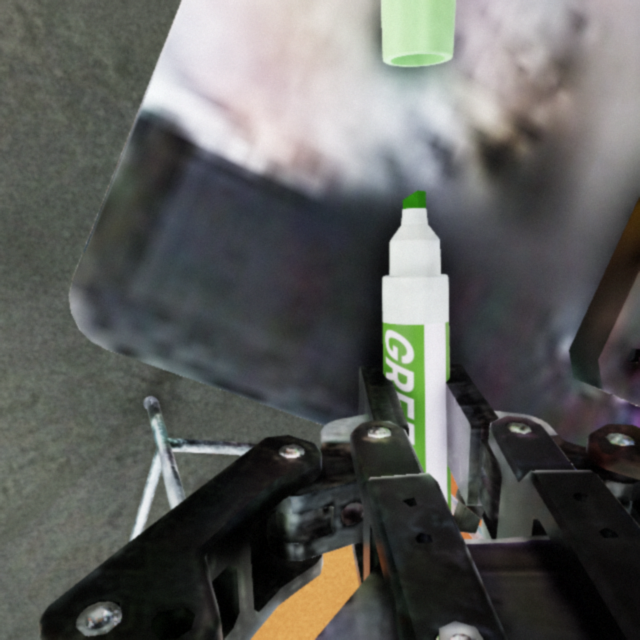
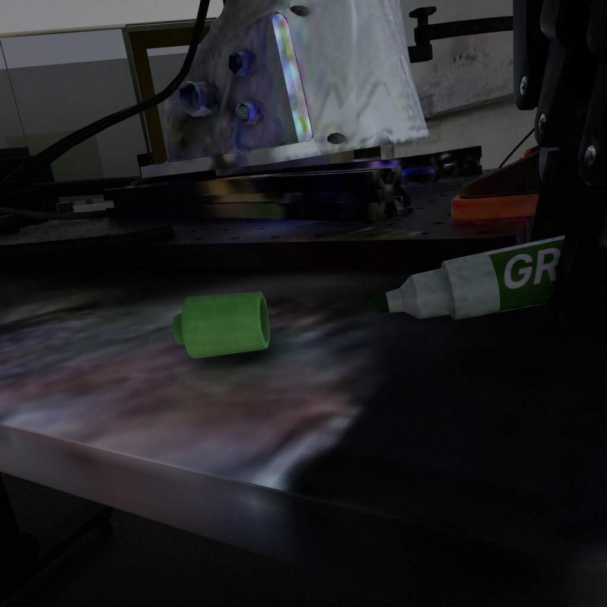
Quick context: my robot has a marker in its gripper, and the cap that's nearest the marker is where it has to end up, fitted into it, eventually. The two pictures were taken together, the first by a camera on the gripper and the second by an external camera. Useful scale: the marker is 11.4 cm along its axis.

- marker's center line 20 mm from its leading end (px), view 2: [442, 289]
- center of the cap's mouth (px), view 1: [417, 59]
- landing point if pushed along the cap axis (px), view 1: [417, 58]
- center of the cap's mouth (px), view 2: [264, 320]
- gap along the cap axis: 32.0 mm
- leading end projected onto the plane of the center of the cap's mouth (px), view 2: [262, 315]
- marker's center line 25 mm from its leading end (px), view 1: [417, 288]
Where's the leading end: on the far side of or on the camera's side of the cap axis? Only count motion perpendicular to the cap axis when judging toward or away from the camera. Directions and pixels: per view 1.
camera's side
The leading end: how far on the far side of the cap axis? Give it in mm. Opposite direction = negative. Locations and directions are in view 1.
-2.2
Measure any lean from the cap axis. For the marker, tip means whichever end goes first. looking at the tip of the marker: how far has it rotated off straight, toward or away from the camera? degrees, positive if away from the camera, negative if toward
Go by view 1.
+6°
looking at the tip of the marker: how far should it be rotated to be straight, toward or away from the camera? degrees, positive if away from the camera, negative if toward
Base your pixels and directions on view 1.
-6°
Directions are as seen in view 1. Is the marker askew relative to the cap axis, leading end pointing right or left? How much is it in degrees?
1° left
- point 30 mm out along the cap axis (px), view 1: [416, 183]
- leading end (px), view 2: [372, 303]
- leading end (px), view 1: [416, 191]
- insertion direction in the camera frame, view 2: [-0.99, 0.11, 0.09]
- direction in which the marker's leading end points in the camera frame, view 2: [-0.97, 0.20, 0.15]
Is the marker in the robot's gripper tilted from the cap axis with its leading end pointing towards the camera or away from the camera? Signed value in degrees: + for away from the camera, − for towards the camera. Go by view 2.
3
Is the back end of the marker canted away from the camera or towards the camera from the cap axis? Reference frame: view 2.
towards
